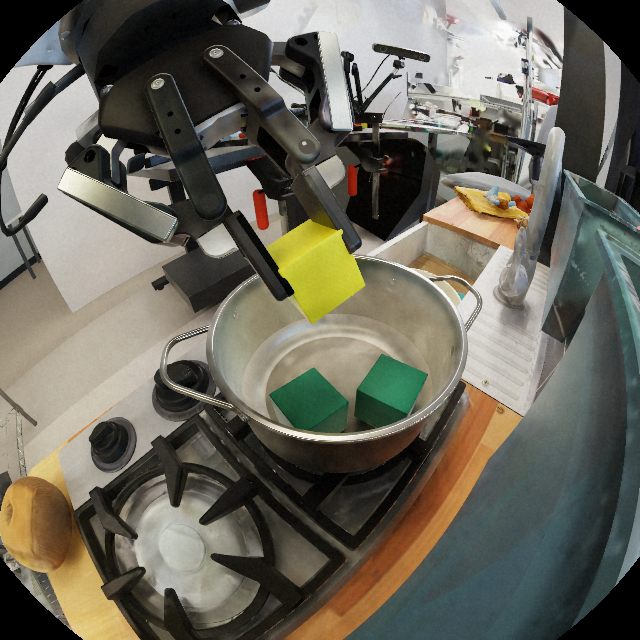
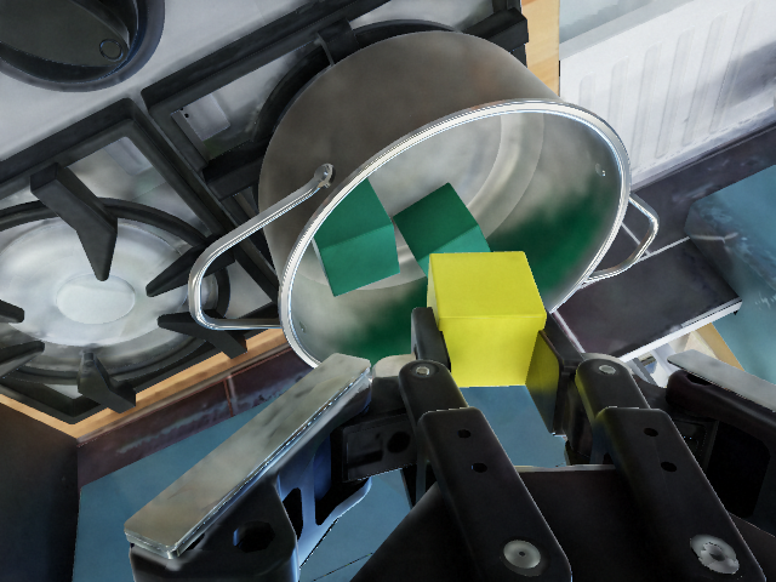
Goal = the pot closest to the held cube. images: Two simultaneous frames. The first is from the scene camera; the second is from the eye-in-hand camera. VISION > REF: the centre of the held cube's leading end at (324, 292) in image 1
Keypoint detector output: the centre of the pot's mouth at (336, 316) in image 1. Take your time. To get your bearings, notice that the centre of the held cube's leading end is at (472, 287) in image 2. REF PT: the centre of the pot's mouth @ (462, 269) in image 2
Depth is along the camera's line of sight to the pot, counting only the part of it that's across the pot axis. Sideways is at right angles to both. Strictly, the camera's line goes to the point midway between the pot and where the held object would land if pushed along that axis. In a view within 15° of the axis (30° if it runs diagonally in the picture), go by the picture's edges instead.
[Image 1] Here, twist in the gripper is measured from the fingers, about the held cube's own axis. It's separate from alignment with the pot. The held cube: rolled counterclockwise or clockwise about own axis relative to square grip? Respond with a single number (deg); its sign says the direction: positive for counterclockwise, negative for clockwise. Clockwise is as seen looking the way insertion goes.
1
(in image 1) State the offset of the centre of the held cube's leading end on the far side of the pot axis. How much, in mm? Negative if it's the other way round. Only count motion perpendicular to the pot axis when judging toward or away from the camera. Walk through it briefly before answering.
Image 1: leading end at (324, 292), pot at (336, 316)
Image 2: leading end at (472, 287), pot at (462, 269)
Let g be the gap along the axis, d the offset away from image 1's camera, and s the offset to the right in image 1
s ≈ -5.6 mm
In image 1 it looks 11.4 mm out along the axis: 0.74 g + 0.67 d + 0.02 s = 11.4
In image 2 it looks 6.6 mm out along the axis: 0.83 g - 0.31 d + 0.47 s = 6.6
Solving: g = 12.4 mm, d = 3.5 mm
Answer: 3.5
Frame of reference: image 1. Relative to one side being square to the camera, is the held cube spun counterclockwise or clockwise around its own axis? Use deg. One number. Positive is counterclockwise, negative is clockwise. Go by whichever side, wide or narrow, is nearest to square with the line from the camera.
13
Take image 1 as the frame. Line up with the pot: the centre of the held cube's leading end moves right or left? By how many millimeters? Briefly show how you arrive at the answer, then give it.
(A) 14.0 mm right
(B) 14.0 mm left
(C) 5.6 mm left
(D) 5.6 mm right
Leading end at (324, 292), pot at (336, 316)
Gap along the axis ≈ 12.4 mm
Pushed straight in, it lands at (325, 312)
Its miss has a component of 11.4 px left
Scale that way ≈ 2.04 px/mm
Offset = 11.4 / 2.04 = 5.6 mm
Answer: D
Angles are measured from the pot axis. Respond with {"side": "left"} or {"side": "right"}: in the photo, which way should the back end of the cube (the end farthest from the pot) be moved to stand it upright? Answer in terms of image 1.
{"side": "right"}
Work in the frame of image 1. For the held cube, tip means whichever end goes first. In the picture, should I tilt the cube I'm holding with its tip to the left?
Yes
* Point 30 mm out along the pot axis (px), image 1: (336, 263)
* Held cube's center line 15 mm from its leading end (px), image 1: (310, 267)
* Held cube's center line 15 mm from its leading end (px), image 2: (479, 319)
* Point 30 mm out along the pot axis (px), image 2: (503, 337)
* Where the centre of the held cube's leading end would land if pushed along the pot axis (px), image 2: (456, 260)
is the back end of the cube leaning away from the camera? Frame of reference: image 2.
no
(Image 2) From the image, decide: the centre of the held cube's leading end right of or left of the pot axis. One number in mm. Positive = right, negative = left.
-0.3
